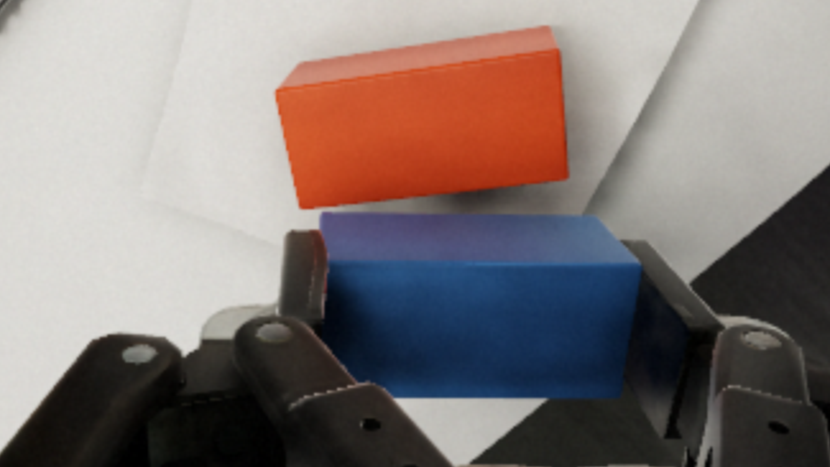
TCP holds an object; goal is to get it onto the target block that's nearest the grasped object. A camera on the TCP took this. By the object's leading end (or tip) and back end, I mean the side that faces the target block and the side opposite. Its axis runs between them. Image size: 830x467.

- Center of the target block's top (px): (421, 136)
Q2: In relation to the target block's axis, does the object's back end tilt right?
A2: Yes
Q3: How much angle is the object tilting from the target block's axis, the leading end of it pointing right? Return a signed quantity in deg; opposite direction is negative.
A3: -9.0
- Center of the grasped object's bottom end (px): (454, 274)
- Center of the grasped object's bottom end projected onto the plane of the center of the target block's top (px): (455, 259)
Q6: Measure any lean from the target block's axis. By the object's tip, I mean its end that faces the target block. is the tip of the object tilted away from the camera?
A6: yes
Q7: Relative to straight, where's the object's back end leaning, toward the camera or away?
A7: It's leaning toward the camera.
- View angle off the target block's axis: 17.8°
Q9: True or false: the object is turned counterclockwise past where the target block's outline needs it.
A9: False
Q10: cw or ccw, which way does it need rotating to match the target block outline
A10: ccw
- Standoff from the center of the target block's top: 7.5 mm
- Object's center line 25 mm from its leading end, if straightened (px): (451, 333)
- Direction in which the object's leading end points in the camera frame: [-0.03, -0.38, 0.92]
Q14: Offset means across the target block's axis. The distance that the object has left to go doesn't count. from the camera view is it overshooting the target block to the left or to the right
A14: to the right
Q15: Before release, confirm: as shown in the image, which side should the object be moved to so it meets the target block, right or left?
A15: Left
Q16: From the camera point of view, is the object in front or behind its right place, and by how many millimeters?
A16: Behind, 27.7 mm
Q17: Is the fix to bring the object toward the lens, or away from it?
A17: Toward the lens, 27.7 mm.
